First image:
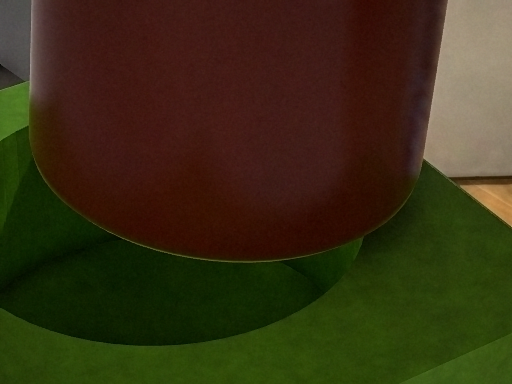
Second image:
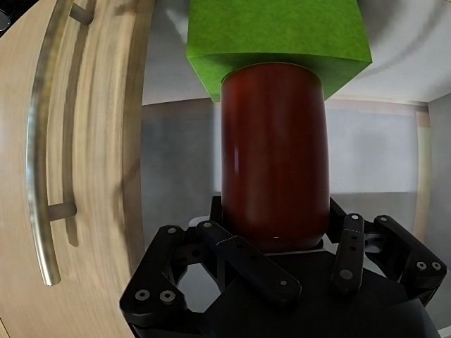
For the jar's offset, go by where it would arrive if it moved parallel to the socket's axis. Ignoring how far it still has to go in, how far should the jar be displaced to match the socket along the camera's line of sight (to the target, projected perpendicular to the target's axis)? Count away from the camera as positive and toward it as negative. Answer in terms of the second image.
+15.2 mm
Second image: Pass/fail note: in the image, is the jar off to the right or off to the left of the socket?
Off to the right
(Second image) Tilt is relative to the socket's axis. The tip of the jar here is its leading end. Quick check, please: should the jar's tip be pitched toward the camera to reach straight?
Yes
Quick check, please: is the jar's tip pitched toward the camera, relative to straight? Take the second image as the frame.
No
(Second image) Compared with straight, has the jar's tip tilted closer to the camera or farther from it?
Farther from the camera.
